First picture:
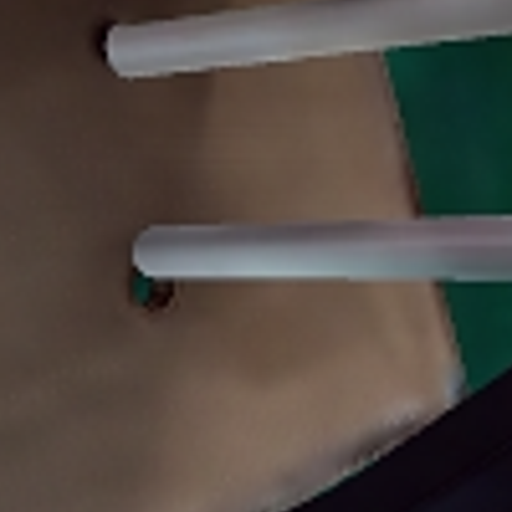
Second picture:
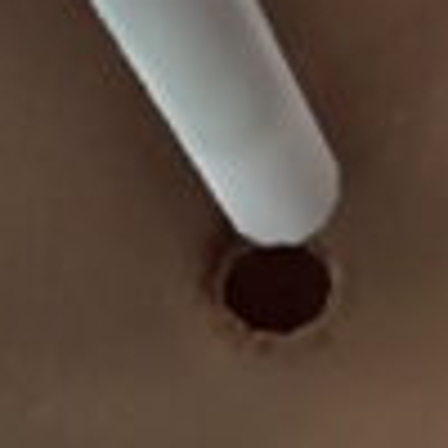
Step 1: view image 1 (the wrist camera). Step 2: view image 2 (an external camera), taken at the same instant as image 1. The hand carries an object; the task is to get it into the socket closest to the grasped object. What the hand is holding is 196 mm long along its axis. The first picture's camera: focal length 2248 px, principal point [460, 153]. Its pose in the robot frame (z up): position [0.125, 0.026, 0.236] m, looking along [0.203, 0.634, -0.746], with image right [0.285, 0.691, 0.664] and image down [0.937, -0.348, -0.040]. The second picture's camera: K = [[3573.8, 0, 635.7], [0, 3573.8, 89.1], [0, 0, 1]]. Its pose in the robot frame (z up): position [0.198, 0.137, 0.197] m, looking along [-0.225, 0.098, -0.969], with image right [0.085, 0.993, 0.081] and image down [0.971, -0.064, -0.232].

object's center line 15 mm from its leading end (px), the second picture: [226, 90]
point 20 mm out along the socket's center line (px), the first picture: [281, 287]

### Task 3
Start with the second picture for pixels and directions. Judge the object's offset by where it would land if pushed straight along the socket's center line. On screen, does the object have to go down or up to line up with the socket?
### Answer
Down

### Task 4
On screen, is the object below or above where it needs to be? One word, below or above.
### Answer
above
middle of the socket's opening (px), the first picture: [154, 286]
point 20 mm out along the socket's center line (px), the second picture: [266, 173]
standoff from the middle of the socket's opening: 0.0008 m
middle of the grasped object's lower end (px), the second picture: [282, 190]
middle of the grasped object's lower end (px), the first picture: [151, 252]

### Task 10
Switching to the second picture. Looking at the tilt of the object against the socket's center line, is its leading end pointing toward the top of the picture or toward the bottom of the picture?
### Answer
down

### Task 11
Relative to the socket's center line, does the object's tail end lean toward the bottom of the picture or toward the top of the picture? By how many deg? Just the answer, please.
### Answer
2° up
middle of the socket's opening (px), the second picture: [276, 278]
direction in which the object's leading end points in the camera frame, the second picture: [0.04, 0.27, 0.96]
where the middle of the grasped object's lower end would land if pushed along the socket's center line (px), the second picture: [282, 195]
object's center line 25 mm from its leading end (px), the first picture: [284, 250]
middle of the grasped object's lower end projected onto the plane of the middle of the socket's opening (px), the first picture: [147, 252]
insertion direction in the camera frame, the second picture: [-0.08, 0.23, 0.97]

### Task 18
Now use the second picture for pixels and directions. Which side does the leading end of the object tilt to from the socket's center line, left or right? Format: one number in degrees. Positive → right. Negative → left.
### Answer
7

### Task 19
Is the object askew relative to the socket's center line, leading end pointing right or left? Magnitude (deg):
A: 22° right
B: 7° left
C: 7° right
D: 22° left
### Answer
C

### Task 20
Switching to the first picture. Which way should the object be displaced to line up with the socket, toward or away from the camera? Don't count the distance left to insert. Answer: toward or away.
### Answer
away

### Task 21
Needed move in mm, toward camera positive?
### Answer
-0.8 mm
